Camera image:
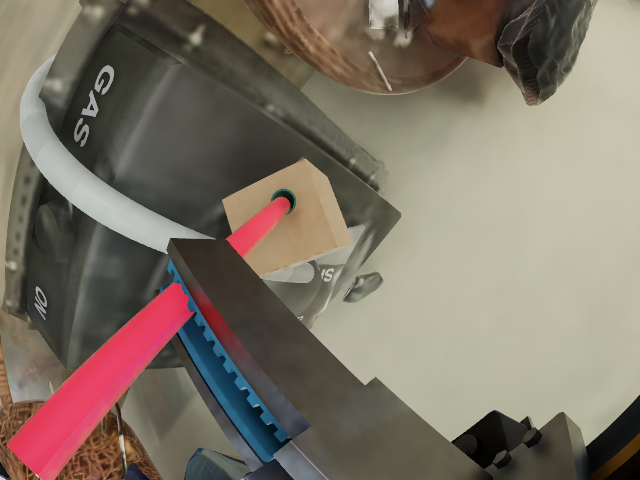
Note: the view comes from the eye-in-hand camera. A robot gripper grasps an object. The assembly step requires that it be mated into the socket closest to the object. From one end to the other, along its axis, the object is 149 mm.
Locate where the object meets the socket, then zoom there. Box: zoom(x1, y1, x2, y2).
zoom(230, 140, 330, 240)
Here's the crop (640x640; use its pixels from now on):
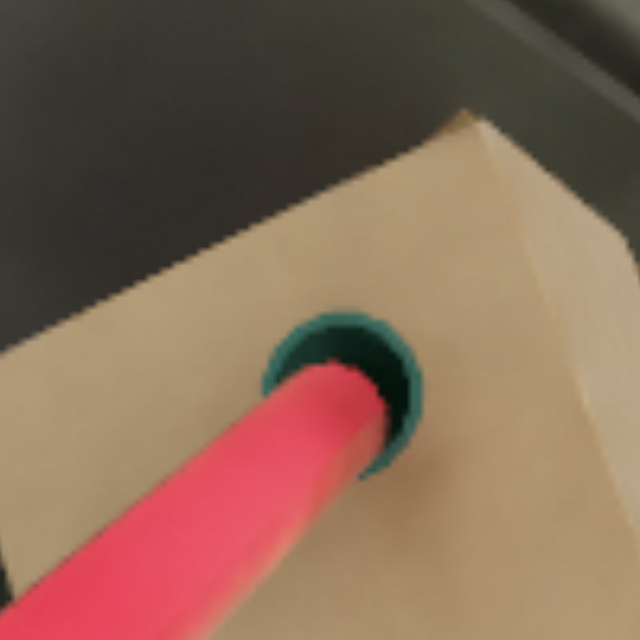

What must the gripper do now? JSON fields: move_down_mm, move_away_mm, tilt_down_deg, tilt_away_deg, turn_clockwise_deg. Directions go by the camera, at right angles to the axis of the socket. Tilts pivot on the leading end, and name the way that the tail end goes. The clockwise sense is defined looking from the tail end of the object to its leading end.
{"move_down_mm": -2.3, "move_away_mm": 1.5, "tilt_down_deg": -15, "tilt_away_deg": 13, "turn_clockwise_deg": 0}

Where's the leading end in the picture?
(329, 421)

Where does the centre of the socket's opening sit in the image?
(340, 396)

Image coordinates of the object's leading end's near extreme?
(387, 434)

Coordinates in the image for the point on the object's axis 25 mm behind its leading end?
(246, 495)

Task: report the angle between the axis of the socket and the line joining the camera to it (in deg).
23

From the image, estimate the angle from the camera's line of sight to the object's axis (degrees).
19

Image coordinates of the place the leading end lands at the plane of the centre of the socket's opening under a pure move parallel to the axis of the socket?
(348, 426)

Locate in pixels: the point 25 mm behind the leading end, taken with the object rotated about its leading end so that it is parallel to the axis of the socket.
(196, 385)

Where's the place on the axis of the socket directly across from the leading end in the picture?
(322, 391)
